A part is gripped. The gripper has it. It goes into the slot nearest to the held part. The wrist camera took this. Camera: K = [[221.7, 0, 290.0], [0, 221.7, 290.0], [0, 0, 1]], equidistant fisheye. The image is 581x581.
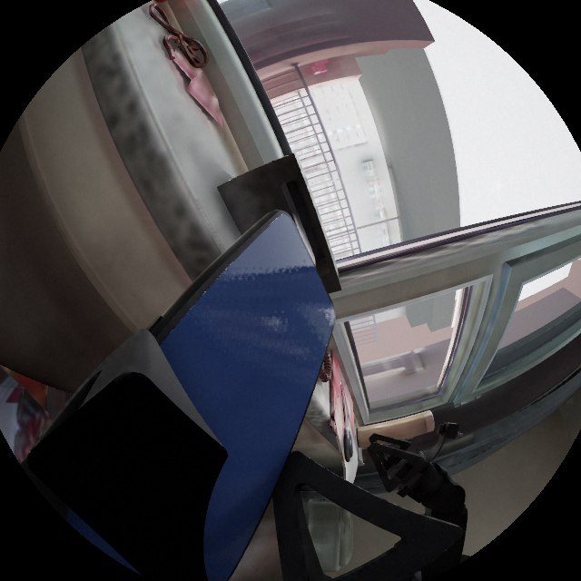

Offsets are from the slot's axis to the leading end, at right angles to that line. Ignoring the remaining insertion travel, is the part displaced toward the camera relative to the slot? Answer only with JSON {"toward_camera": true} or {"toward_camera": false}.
{"toward_camera": false}
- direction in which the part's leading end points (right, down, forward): [0.34, -0.62, 0.70]
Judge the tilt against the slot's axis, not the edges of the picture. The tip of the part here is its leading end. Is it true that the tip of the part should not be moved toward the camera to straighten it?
Yes
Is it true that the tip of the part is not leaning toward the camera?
No
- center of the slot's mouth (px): (307, 231)
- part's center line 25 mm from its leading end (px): (294, 295)
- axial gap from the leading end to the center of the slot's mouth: 42.5 mm
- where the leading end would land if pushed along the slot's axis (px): (308, 236)
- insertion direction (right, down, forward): [0.06, -0.60, 0.79]
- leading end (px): (309, 266)
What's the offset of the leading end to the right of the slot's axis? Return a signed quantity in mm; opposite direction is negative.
0.6
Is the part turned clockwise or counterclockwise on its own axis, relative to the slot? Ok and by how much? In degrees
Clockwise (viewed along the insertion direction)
6° counterclockwise
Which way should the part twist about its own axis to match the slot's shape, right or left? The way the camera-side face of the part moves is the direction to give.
right
